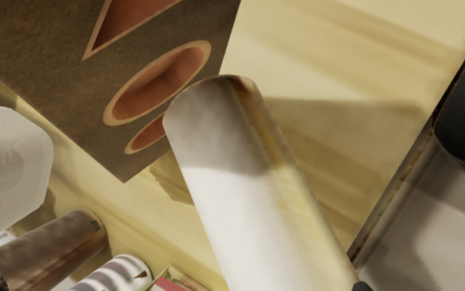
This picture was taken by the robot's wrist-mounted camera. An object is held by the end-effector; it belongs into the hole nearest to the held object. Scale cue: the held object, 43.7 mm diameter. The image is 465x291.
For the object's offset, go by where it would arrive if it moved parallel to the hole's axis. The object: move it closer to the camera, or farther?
Closer
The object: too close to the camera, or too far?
Too far
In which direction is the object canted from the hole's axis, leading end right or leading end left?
Right
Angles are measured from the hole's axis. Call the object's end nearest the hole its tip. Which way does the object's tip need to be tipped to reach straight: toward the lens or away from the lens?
Toward the lens, by 17°.
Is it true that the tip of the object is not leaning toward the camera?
Yes
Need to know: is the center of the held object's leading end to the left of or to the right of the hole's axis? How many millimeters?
12 mm right
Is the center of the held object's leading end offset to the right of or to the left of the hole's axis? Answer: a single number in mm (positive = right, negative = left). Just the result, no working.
12
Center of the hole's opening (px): (160, 84)
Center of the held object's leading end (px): (207, 100)
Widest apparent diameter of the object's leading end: 89 px
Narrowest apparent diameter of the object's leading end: 42 px
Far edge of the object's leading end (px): (216, 117)
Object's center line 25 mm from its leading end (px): (230, 149)
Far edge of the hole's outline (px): (171, 95)
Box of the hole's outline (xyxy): [111, 47, 204, 120]
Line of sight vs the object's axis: 62°
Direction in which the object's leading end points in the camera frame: [-0.41, -0.84, 0.35]
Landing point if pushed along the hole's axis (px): (183, 69)
